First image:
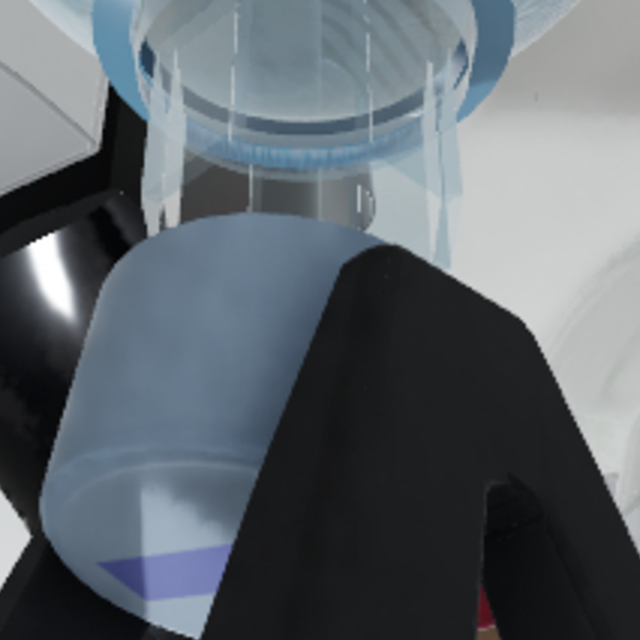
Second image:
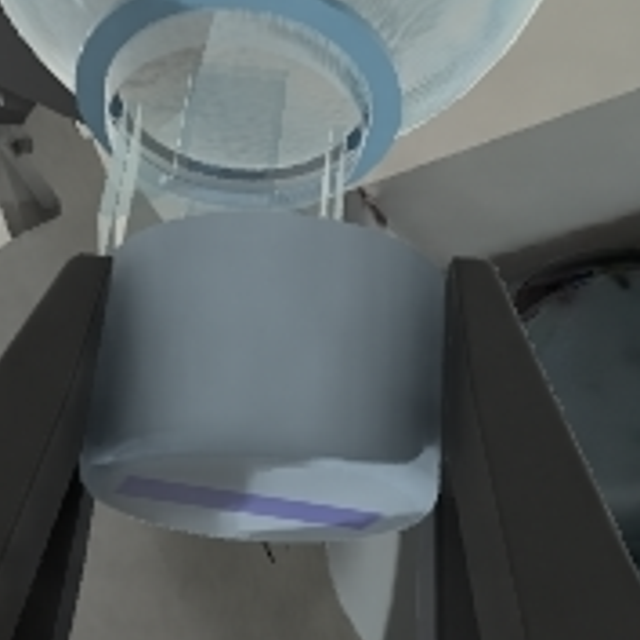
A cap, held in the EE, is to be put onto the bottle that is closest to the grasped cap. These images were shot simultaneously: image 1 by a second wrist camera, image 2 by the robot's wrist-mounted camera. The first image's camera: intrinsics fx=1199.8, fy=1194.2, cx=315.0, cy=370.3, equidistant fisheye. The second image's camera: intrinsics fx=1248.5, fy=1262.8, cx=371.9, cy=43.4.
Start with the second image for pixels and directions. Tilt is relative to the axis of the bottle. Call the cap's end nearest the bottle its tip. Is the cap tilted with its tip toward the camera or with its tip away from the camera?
It's tilted 12° with its tip toward the camera.

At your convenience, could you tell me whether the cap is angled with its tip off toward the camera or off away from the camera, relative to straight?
Toward
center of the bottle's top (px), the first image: (302, 233)
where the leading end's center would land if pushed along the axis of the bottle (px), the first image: (292, 289)
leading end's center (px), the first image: (292, 356)
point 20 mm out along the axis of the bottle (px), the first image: (300, 504)
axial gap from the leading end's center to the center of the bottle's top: 5.7 mm
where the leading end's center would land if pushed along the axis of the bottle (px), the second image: (283, 233)
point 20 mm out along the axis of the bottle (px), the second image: (188, 468)
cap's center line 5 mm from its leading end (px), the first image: (280, 413)
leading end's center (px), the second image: (278, 288)

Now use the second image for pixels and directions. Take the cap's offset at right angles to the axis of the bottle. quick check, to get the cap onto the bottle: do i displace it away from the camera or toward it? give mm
away from the camera, 4.5 mm
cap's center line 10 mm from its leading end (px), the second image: (267, 406)
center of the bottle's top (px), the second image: (217, 257)
